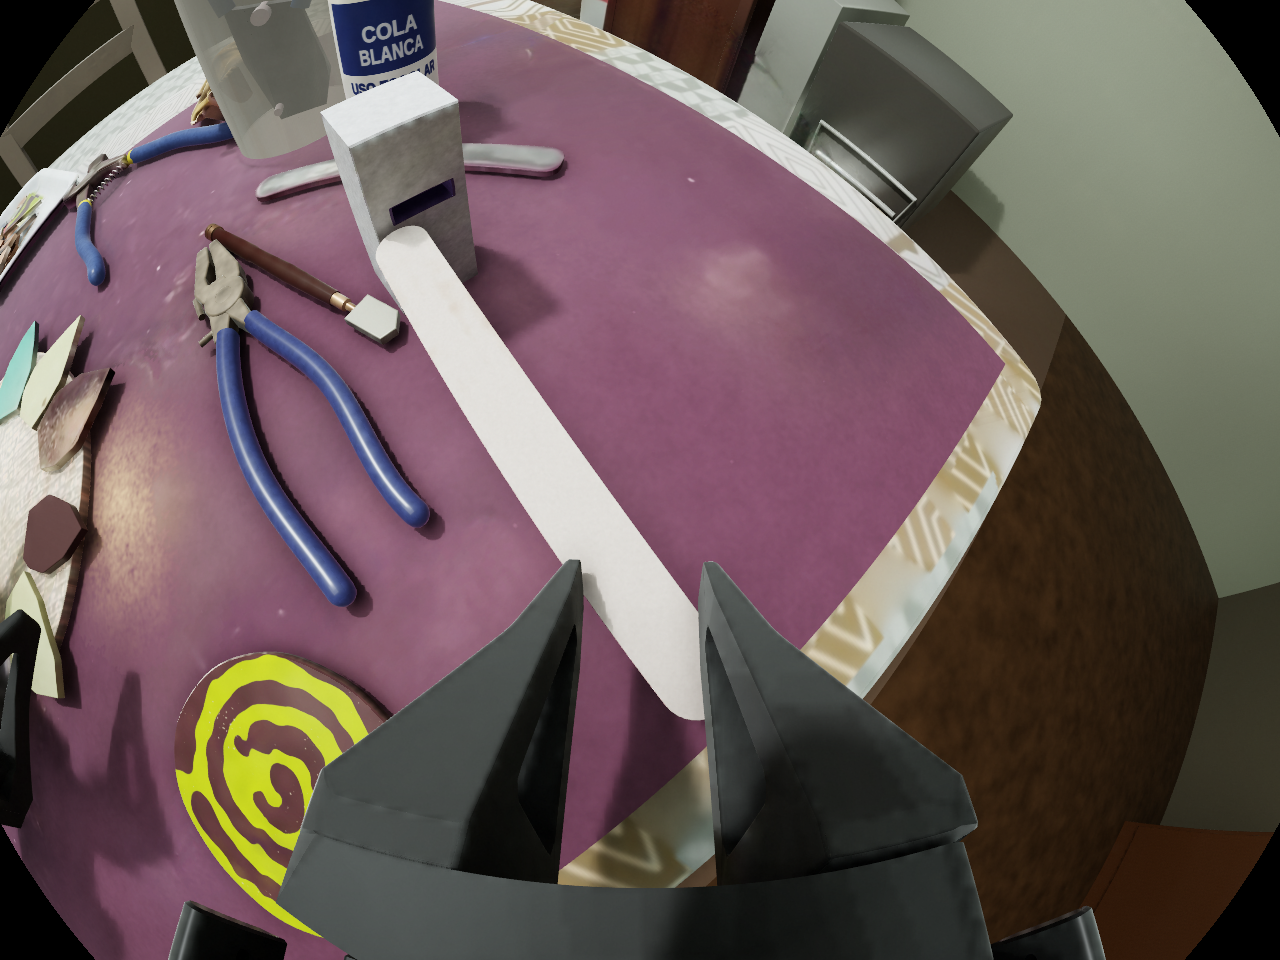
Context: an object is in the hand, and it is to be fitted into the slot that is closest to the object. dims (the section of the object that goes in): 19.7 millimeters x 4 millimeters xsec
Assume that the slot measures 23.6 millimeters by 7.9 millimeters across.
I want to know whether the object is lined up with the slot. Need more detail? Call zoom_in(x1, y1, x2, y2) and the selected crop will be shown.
zoom_in(300, 130, 560, 390)
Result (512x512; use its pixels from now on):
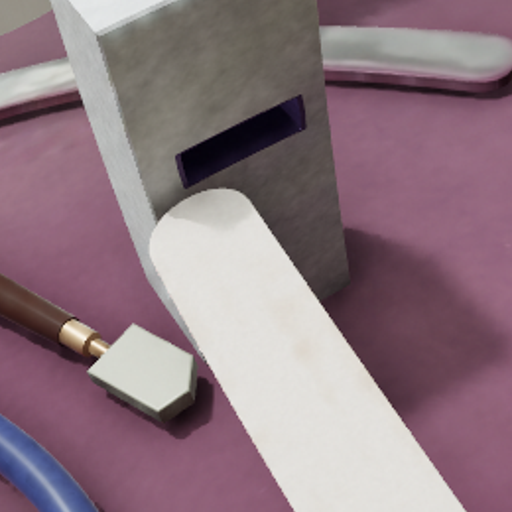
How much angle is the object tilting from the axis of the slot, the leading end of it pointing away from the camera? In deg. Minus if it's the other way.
3
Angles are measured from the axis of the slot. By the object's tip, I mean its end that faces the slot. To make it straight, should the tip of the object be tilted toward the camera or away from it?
The tip should be tilted 3° toward the camera.
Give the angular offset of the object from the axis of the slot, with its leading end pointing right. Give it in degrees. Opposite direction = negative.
4
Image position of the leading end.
(186, 207)
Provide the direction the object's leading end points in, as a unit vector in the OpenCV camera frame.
[-0.58, -0.79, 0.19]
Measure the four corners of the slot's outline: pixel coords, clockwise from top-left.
(179, 154), (297, 97), (302, 129), (188, 186)
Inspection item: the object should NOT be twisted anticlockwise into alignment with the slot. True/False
True
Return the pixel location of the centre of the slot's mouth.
(242, 140)
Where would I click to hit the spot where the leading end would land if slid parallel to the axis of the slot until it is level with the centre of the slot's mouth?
(180, 200)
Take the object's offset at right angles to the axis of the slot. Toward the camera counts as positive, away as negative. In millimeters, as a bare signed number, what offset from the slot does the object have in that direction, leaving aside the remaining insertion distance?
-1.5
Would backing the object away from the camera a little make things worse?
Yes
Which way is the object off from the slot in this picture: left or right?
left
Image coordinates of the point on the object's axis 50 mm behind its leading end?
(296, 385)
